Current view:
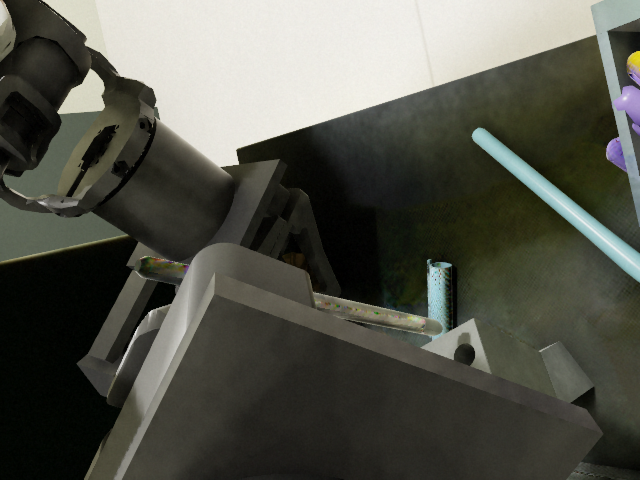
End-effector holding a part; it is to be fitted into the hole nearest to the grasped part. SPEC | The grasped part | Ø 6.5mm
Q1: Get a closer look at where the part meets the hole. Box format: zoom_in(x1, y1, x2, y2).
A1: zoom_in(380, 280, 500, 400)
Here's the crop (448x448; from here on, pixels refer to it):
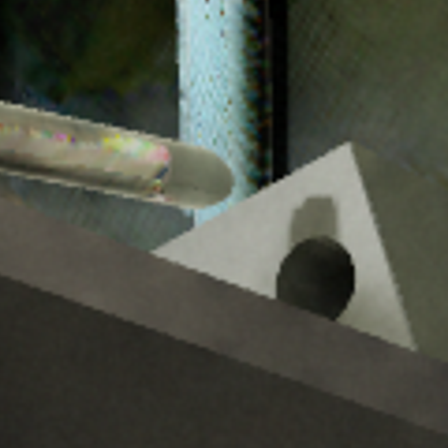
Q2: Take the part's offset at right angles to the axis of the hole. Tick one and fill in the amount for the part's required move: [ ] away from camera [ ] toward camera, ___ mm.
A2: Toward camera, 2.5 mm
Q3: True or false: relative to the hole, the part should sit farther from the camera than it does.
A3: False
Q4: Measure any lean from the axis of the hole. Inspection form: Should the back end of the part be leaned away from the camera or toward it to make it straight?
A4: The back end should be leaned 5° away from the camera.
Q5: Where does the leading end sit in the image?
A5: (216, 182)
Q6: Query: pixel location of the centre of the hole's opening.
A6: (314, 282)
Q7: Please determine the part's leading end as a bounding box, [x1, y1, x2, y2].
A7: [194, 156, 237, 208]
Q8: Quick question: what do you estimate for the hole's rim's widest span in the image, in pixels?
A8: 96 px
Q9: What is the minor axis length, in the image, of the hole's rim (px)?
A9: 78 px
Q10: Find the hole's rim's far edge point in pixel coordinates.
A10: (279, 265)
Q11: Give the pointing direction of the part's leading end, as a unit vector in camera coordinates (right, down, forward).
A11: [0.70, 0.21, 0.68]
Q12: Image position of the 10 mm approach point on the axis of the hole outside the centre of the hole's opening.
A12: (261, 258)
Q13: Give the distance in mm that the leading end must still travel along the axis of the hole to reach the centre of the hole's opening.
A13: 18.9 mm
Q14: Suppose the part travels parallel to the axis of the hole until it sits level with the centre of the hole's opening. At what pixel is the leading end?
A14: (317, 230)
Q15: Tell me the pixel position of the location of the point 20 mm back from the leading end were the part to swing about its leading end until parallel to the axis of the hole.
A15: (98, 126)
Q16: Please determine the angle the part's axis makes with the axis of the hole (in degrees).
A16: 9°
